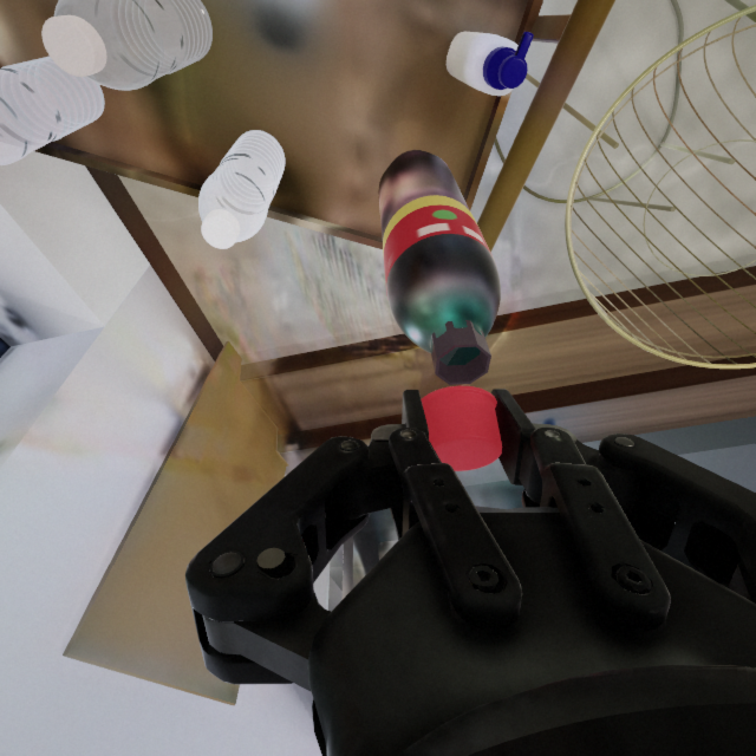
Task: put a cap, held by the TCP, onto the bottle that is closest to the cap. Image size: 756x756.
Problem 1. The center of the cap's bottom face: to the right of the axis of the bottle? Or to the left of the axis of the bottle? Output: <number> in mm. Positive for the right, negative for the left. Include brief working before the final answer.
Leading end at (455, 408), bottle at (462, 365)
Gap along the axis ≈ 25.6 mm
Pushed straight on, it lands at (445, 366)
Its miss has a component of 16.7 px to the left
Scale that way ≈ 2.26 px/mm
Offset = 16.7 / 2.26 = 7.4 mm
=> -7.4
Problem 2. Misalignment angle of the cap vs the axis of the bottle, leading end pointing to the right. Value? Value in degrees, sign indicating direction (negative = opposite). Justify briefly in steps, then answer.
Leading end at (455, 408)
20 mm back along its center line: (461, 453)
If it were straight, that would be at (465, 449)
The difference has a component of 5.2 px to the left
At about 2.72 px/mm, that's 5.2 / 2.72 = 1.9 mm
Its back end leans asin(1.9 / 20) = 5° that way, so its leading end points to the right
=> 5
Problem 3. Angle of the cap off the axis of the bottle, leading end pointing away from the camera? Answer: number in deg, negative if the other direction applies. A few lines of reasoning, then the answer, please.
If it were straight, the cap would be seen about 50° from end-on
It's seen about 58° from end-on
Its back end leans 58 - 50 = 8° further from the camera, so its leading end points nearer to the camera
=> -8
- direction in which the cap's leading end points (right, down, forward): [0.01, -0.80, 0.60]
